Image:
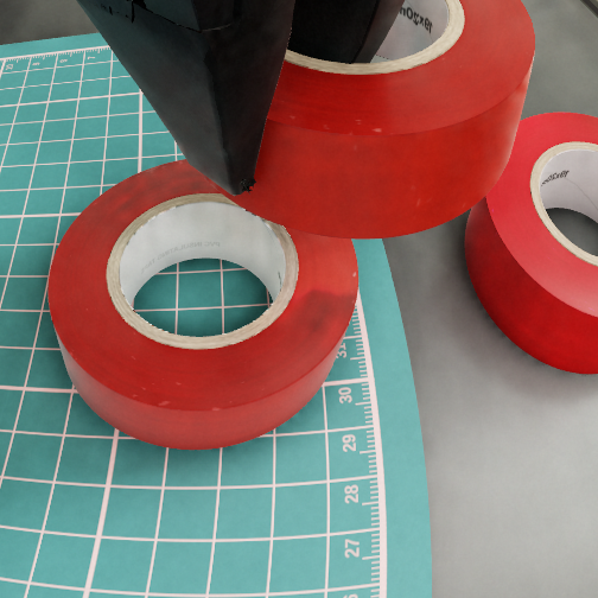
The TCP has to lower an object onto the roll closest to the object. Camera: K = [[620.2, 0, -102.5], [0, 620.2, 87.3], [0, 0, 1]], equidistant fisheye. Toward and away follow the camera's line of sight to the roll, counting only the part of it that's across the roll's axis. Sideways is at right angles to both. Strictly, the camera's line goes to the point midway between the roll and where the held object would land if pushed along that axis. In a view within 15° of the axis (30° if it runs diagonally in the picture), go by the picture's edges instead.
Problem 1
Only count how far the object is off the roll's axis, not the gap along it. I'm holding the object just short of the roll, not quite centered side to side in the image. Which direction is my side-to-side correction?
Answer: Leftward.

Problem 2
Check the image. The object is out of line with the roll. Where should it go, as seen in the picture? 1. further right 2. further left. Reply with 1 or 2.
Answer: 2

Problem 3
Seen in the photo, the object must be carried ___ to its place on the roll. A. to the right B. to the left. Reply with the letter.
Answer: B
